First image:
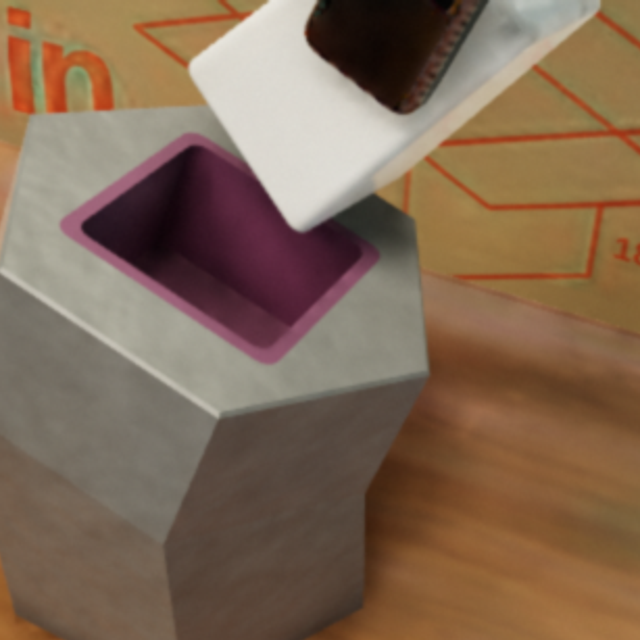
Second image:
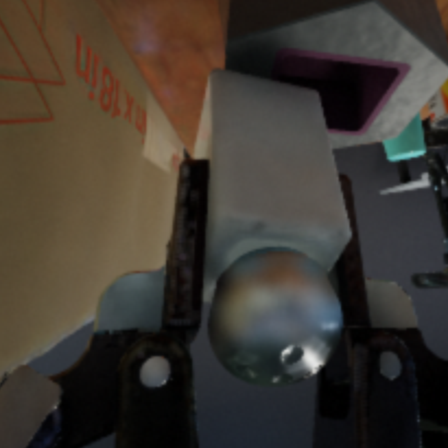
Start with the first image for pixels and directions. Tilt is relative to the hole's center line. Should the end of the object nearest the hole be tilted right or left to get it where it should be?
right
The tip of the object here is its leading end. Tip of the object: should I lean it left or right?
Right.
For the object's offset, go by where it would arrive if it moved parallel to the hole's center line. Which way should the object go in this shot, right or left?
It should go left.
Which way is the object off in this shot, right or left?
It's off to the right.
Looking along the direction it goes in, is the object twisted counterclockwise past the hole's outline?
No.
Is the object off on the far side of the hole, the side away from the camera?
Yes
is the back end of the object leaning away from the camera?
no
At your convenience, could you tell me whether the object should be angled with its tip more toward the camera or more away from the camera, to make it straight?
Toward
